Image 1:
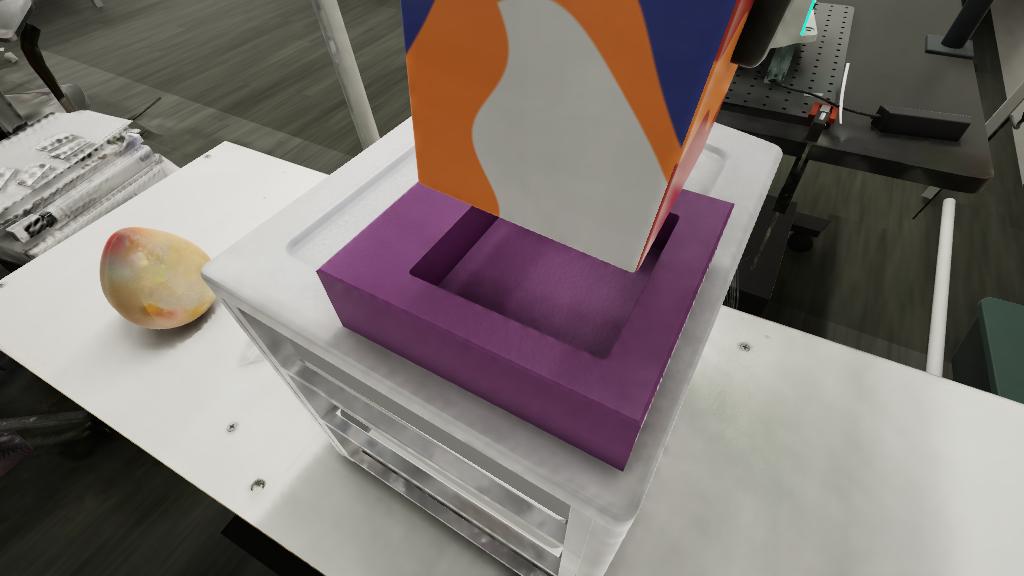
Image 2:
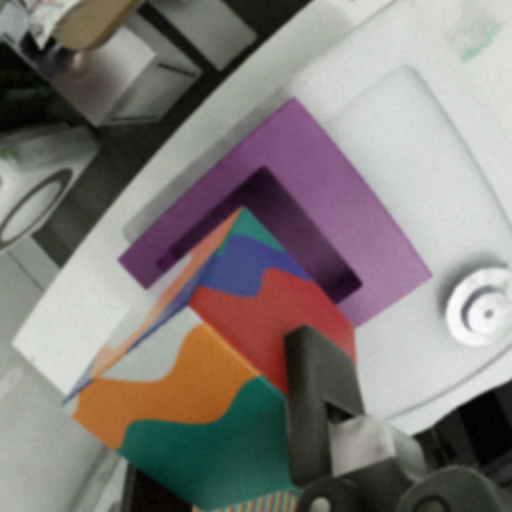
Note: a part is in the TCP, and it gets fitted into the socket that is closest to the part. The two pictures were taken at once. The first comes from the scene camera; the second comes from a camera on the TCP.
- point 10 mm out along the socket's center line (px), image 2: [253, 283]
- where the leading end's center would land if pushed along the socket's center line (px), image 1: [563, 243]
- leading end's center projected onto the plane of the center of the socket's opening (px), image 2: [252, 281]
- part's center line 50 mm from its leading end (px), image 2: [204, 421]
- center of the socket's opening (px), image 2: [256, 273]
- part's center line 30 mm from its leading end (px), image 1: [590, 49]
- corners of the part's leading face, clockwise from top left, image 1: [416, 184], [525, 94], [701, 152], [635, 277]
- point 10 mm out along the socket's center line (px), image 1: [551, 218]
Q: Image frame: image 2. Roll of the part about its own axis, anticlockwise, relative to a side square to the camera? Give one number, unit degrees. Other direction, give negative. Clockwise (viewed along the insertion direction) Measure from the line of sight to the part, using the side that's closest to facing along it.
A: -31
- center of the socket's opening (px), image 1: [550, 243]
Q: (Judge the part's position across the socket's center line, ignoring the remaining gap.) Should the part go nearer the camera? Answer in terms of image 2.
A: Yes
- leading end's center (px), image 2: [241, 313]
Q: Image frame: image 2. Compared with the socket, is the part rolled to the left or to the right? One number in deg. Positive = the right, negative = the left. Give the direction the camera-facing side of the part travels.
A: -1
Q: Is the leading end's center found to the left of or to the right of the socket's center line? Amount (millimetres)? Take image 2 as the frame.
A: 0 mm
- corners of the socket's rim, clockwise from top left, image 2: [153, 262], [263, 164], [364, 285], [250, 361]
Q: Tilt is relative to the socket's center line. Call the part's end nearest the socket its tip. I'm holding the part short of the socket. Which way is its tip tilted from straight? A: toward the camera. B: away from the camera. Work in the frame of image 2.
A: A
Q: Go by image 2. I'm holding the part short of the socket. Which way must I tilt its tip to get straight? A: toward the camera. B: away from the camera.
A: B
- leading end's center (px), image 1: [569, 167]
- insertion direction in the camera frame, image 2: [0.15, -0.41, 0.90]
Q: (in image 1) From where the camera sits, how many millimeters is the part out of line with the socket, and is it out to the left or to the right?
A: 4 mm, to the right
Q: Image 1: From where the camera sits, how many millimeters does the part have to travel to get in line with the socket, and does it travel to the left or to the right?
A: 4 mm, to the left
